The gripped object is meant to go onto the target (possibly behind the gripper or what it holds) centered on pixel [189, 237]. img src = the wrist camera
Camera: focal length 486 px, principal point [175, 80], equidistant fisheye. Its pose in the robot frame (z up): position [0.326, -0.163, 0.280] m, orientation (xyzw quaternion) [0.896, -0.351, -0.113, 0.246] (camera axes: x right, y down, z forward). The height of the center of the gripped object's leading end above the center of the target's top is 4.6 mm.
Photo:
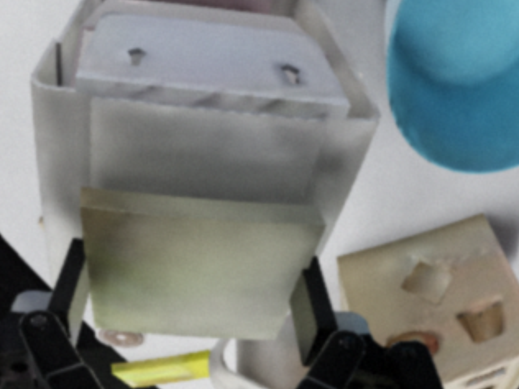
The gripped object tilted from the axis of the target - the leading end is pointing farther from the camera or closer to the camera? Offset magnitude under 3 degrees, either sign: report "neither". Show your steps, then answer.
If it were straight, the gripped object would be seen about 54° from end-on
It's seen about 55° from end-on
Its back end leans 55 - 54 = 1° farther from the camera, so its leading end points closer to the camera
Answer: neither

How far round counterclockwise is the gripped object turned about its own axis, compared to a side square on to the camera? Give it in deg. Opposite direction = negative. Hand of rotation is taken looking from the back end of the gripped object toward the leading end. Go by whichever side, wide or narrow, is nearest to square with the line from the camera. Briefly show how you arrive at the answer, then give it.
Across its leading end, its midline runs from [88, 260] to [291, 271]
Square to the camera, that would run from [89, 265] to [293, 266]
So it's rolled about 4° clockwise
Answer: -4

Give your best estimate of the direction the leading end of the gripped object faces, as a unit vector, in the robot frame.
[0.01, 0.01, -1.00]

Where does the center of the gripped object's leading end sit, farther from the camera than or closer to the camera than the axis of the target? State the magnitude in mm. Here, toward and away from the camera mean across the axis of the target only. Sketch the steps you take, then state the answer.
Leading end at [191, 268], target at [189, 237]
Gap along the axis ≈ 4.6 mm
Pushed straight on, it lands at [191, 259]
Its miss has a component of 21.4 px farther from the camera
Scale that way ≈ 1.64 px/mm
Offset = 21.4 / 1.64 = 13.0 mm
Answer: 13.0 mm farther

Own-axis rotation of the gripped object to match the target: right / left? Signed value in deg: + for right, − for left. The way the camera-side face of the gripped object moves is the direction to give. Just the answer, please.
2

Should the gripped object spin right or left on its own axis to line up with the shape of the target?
right

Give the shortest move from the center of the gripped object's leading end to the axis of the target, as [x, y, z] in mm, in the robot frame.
[8.2, 10.2, 0.0]

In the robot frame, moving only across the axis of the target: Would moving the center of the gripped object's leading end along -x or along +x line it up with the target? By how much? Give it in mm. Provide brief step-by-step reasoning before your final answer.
Move right ≈ -0.9 mm, along [0.74, -0.68, 0.00]
Move farther from the camera ≈ -13.0 mm, along [-0.68, -0.74, 0.00]
x: -0.9 × 0.74 + -13.0 × -0.68 = 8.2 mm
Answer: 8.2 mm +x
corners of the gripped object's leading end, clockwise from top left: [80, 185], [319, 199], [270, 322], [95, 313]
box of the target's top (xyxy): [89, 97, 330, 320]
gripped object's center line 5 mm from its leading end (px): [191, 279]
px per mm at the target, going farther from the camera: 1.7
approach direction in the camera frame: [0.03, -0.52, 0.85]
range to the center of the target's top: 18.0 cm
